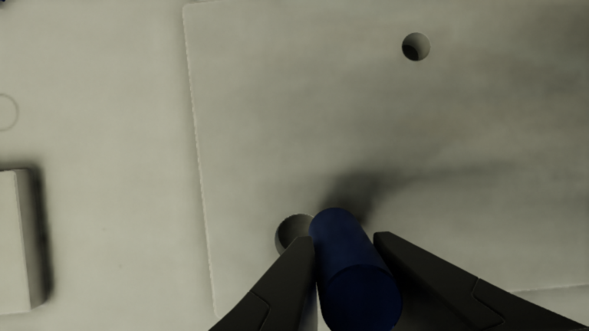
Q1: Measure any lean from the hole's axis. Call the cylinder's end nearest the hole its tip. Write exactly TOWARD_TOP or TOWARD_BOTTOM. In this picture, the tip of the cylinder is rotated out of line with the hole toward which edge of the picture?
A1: TOWARD_TOP

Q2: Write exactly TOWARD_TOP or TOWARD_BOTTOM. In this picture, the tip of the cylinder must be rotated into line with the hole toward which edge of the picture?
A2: TOWARD_BOTTOM

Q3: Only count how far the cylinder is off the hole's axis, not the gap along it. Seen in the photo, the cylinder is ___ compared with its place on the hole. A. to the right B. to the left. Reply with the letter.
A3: A

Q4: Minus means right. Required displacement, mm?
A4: 11 mm

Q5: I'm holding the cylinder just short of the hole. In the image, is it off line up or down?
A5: up

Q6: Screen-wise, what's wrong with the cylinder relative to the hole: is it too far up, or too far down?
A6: It's too far up on the screen.

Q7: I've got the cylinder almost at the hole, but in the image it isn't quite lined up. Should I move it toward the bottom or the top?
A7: bottom

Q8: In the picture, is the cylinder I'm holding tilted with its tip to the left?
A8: Yes

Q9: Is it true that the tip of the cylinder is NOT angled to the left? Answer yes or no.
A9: no
